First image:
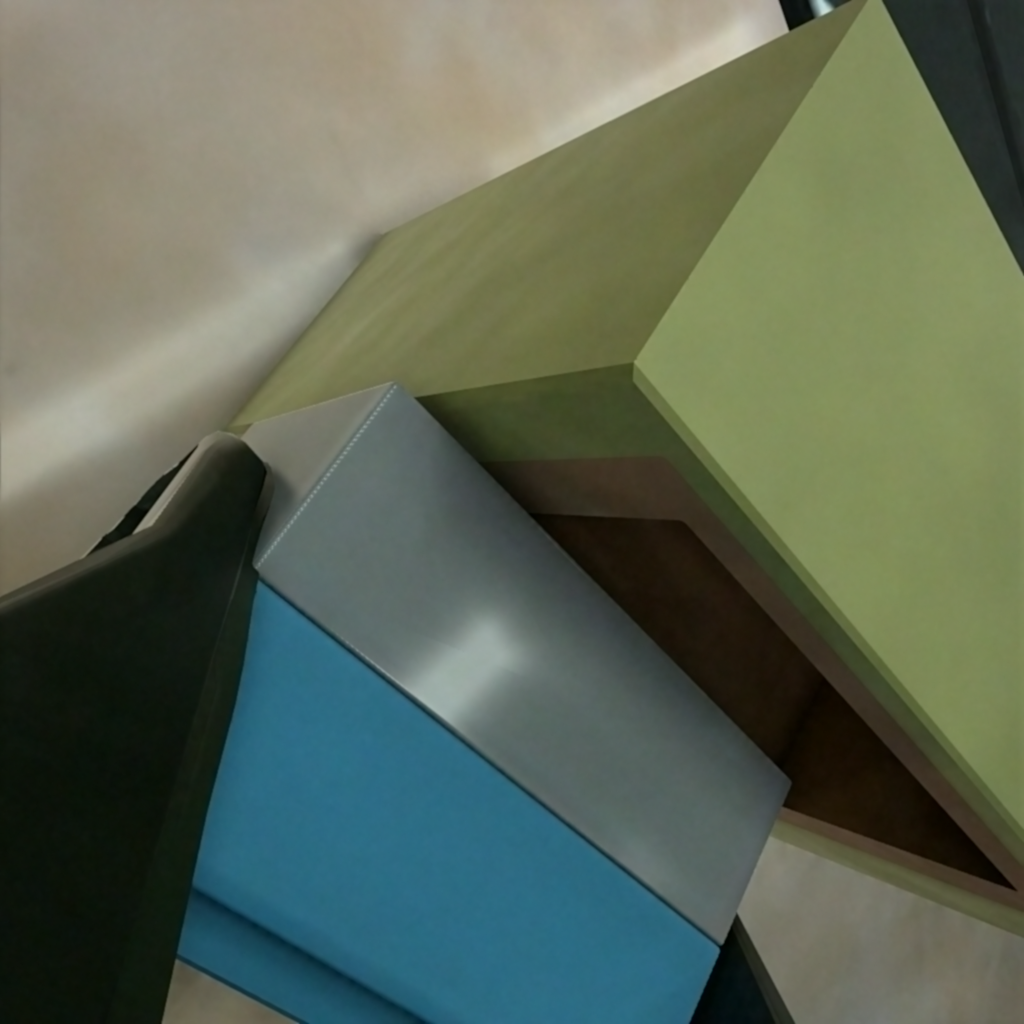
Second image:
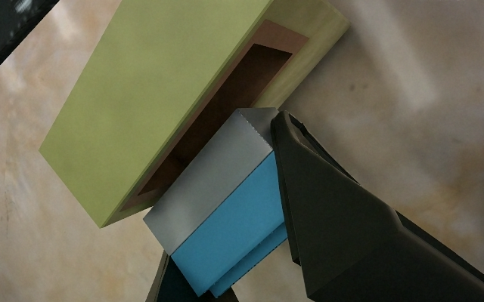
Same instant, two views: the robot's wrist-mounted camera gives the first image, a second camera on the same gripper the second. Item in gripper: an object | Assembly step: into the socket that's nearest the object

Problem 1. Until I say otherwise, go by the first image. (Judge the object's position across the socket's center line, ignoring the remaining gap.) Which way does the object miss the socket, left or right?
left
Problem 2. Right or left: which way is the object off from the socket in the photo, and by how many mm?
Left, 25 mm
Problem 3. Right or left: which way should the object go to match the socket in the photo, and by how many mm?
Right, 25 mm
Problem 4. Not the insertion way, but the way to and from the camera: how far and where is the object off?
3 mm too close to the camera
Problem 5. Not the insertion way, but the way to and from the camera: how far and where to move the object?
3 mm farther from the camera
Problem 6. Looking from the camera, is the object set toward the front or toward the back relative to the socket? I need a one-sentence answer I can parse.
It is set toward the front.
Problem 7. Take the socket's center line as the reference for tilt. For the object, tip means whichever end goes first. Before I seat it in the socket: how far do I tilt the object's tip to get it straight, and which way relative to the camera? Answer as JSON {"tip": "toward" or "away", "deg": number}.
{"tip": "toward", "deg": 3.6}
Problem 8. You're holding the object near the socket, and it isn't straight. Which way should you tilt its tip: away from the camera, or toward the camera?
toward
